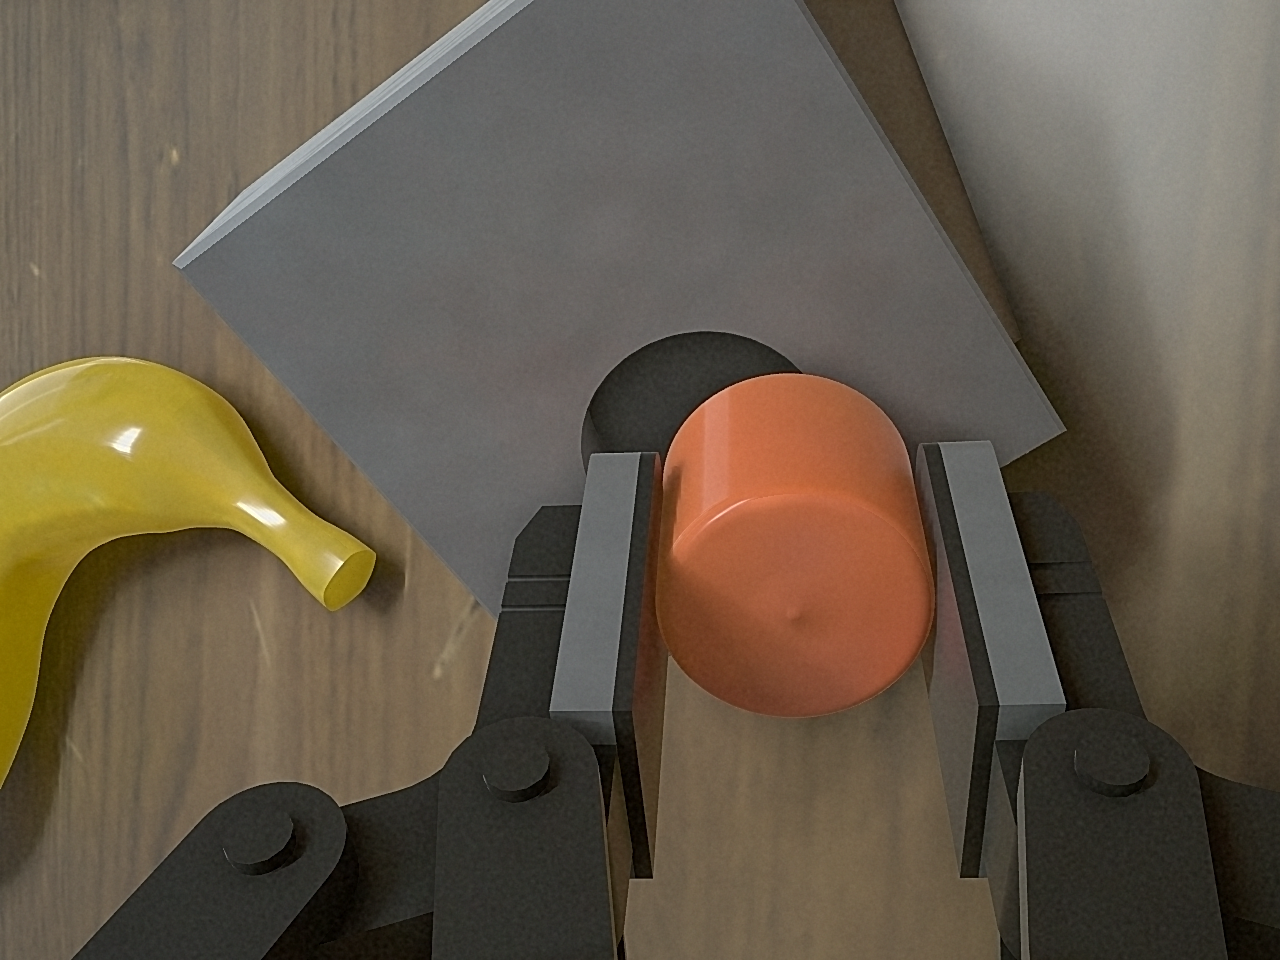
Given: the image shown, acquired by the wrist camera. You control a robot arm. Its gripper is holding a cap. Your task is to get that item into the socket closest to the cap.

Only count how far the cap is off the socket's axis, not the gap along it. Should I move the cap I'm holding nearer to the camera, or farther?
I should move it nearer.

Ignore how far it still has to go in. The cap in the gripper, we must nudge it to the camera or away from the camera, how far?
To the camera, 2.2 mm.

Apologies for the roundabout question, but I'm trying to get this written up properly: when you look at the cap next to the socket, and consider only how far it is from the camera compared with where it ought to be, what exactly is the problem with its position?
It's too far from the camera

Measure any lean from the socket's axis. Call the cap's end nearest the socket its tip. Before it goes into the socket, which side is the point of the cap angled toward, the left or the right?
It's angled toward the right.

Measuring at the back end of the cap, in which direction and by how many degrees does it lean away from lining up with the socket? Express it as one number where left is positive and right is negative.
+3°

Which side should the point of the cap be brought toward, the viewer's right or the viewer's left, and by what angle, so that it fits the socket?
The viewer's left, 3°

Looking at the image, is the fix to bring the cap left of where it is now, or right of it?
The fix is to bring it left.

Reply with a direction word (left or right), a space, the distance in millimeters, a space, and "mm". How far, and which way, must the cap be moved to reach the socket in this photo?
left 8.6 mm

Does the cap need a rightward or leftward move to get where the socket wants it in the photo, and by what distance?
Leftward, 8.6 mm
